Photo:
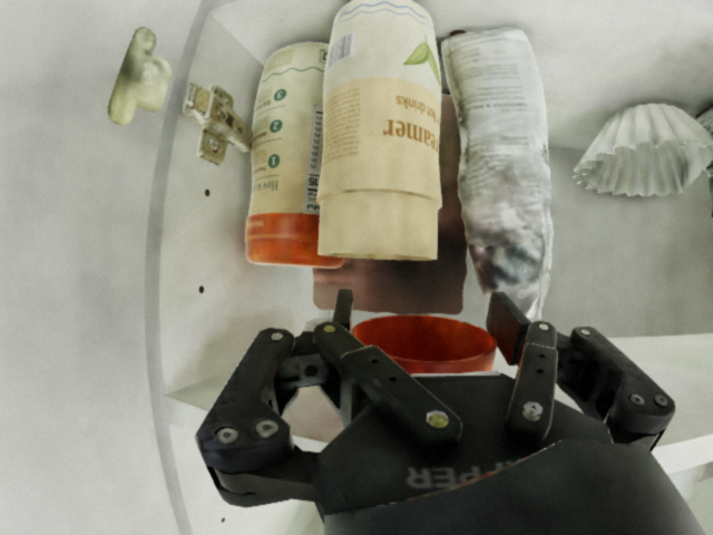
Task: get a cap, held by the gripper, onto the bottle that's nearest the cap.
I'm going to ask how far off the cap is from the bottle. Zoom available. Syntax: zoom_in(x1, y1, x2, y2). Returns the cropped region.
zoom_in(260, 110, 650, 500)
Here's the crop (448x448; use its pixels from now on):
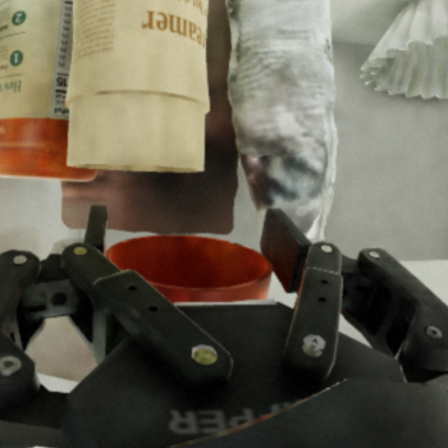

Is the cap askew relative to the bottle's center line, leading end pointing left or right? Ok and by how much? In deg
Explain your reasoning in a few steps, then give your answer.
Leading end at (189, 256)
20 mm back along its center line: (184, 297)
If it were straight, that would be at (185, 300)
The difference has a component of 0.7 px left
At about 2.21 px/mm, that's 0.7 / 2.21 = 0.3 mm
Its tail end leans asin(0.3 / 20) = 1° that way, so its leading end points right
So: Right, 1°

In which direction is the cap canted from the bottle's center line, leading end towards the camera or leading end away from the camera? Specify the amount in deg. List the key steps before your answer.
Leading end at (189, 256)
20 mm back along its center line: (184, 297)
If it were straight, that would be at (185, 300)
The difference has a component of 1.7 px away from the camera
At about 0.66 px/mm, that's 1.7 / 0.66 = 2.6 mm
Its tail end leans asin(2.6 / 20) = 7° that way, so its leading end points towards the camera
So: Towards, 7°

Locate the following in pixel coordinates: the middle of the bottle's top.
(136, 168)

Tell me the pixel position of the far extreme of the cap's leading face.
(184, 234)

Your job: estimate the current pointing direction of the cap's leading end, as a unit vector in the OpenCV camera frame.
[0.04, -0.99, -0.12]

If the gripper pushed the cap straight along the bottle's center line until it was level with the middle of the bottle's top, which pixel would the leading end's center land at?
(193, 168)

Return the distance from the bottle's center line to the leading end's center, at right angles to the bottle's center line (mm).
36.0 mm
